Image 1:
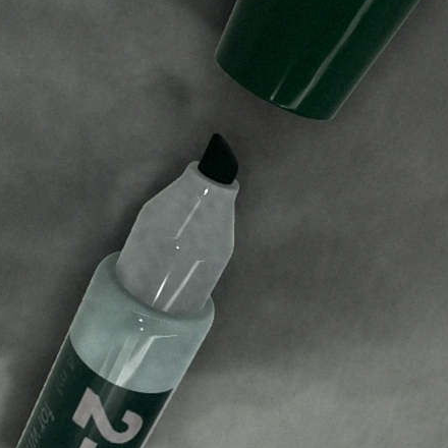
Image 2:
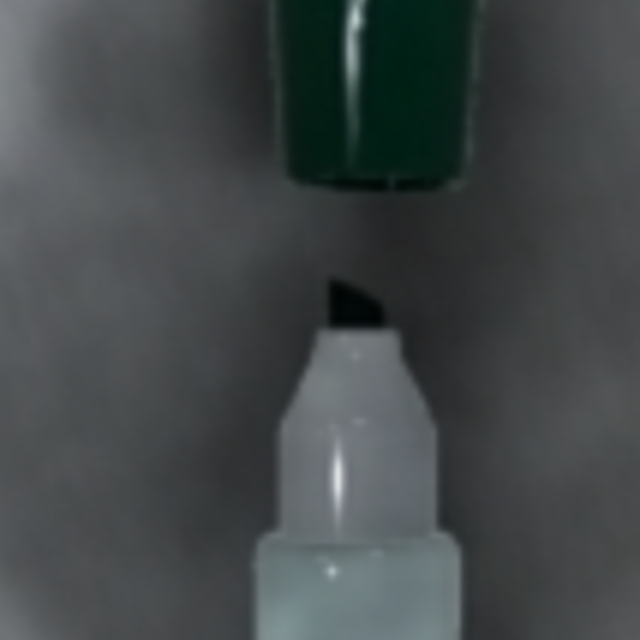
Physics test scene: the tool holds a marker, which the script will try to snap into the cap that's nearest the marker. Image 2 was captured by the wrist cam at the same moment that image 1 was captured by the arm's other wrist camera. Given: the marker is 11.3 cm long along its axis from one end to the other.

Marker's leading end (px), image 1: (224, 137)
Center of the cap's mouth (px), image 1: (273, 85)
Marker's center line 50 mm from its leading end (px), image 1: (81, 426)
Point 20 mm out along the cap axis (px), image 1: (196, 222)
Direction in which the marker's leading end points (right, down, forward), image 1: [0.37, -0.80, -0.47]
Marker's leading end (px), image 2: (346, 277)
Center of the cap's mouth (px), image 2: (374, 184)
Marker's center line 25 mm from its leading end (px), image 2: (347, 572)
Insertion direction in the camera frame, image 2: [0.01, -0.97, -0.25]
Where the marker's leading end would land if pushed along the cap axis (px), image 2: (346, 184)
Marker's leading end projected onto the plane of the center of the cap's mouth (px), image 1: (256, 78)

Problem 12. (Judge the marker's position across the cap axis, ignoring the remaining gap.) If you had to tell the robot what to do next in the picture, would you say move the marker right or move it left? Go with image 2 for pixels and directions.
I'd say move it right.

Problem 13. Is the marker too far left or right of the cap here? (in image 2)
left

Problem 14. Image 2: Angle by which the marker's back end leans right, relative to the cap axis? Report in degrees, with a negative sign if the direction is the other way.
0.7

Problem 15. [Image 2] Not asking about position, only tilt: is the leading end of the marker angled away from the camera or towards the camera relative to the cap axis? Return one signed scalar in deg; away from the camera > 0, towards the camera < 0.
4.3

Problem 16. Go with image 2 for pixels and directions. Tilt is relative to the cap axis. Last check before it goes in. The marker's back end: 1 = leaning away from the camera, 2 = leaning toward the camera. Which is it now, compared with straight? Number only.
2

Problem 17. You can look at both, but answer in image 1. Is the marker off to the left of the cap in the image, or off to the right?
It's off to the left.

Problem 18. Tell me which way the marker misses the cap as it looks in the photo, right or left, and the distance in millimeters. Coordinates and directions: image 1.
Left, 2.1 millimeters
